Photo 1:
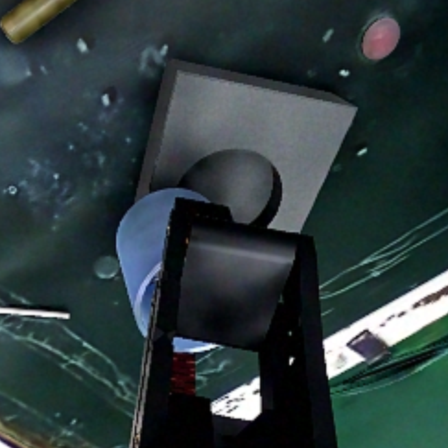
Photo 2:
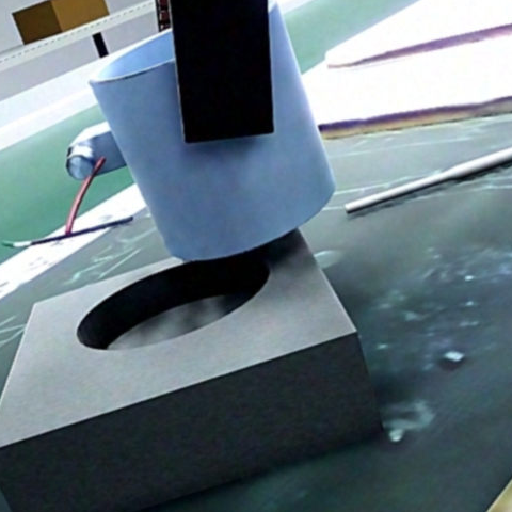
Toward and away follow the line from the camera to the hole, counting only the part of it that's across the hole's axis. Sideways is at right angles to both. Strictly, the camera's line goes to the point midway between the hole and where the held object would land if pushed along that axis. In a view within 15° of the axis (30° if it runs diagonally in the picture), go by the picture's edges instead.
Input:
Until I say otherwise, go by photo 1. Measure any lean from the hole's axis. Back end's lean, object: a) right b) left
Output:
a
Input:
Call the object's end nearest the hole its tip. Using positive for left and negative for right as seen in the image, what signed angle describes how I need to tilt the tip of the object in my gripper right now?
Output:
-6°
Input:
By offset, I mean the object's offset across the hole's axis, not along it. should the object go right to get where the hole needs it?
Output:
yes
